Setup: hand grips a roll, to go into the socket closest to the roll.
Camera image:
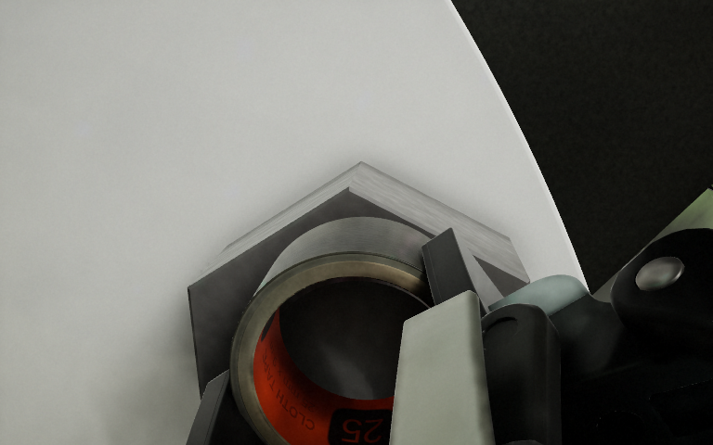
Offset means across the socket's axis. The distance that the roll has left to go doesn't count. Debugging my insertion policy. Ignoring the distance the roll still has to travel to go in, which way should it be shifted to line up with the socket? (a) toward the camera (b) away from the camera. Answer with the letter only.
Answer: b
